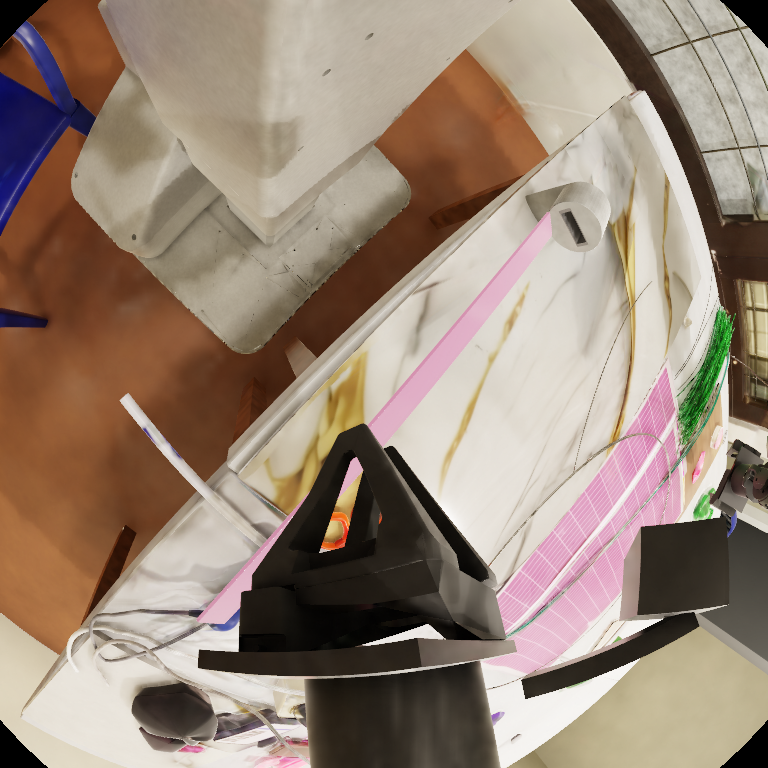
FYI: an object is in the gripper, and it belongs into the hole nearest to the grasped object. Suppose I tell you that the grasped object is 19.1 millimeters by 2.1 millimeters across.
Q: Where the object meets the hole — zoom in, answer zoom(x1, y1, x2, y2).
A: zoom(480, 170, 600, 290)
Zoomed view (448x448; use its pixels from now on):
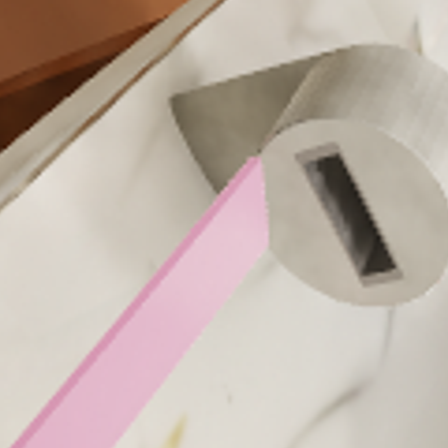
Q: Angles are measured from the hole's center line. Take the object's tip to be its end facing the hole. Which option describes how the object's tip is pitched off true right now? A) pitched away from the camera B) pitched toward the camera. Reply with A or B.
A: B
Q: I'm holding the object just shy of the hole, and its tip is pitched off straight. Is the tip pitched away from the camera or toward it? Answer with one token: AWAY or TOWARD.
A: TOWARD
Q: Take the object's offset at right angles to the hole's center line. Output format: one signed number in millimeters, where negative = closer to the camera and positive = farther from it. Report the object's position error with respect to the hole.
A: 4
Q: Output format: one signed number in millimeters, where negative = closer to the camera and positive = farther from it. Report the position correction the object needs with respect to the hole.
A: -4
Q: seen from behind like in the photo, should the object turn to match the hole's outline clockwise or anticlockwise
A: anticlockwise
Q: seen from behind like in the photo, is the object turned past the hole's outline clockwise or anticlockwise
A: clockwise
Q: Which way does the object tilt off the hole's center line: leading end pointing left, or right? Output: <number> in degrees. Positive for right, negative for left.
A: 4
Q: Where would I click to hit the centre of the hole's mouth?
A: (350, 216)
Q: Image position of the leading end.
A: (261, 199)
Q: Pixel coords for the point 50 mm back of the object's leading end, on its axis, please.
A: (143, 349)
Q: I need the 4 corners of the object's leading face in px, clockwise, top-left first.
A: (252, 154), (262, 156), (269, 243), (259, 241)
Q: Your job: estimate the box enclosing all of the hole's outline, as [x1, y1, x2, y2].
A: [301, 152, 397, 276]
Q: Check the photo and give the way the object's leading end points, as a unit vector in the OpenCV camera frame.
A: [0.64, -0.73, 0.23]
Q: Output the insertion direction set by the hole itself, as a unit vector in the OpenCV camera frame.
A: [0.58, -0.75, 0.30]
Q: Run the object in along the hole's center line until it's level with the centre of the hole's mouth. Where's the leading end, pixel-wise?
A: (269, 186)
